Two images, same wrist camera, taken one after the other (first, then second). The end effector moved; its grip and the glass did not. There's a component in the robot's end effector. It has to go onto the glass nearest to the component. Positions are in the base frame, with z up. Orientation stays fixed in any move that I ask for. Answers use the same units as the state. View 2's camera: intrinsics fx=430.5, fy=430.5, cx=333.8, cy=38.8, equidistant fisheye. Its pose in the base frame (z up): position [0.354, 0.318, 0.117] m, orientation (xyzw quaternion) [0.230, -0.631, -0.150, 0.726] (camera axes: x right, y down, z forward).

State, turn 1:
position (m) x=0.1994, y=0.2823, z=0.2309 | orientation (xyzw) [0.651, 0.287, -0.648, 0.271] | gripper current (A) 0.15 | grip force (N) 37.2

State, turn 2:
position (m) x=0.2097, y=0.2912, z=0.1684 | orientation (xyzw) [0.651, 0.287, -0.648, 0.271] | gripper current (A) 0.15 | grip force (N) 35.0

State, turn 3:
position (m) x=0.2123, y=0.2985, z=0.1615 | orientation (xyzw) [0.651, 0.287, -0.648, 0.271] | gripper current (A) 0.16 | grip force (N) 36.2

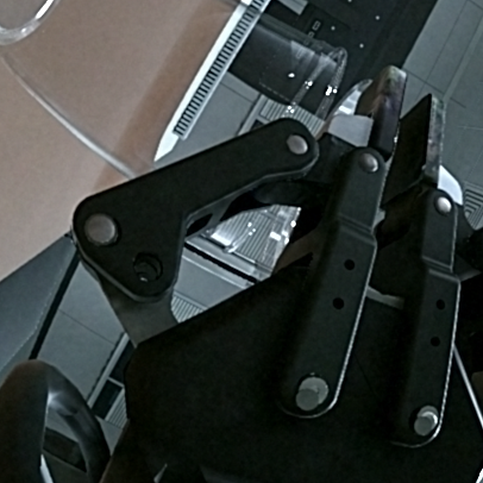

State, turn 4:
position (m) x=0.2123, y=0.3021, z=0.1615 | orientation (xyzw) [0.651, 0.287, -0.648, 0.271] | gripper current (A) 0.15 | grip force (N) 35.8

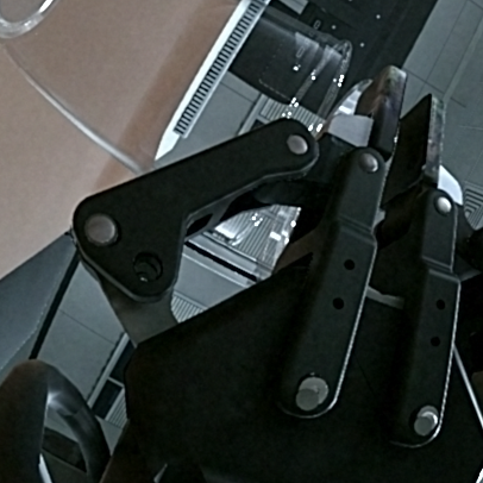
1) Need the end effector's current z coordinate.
0.1615 m

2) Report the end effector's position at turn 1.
x=0.1994, y=0.2823, z=0.2309
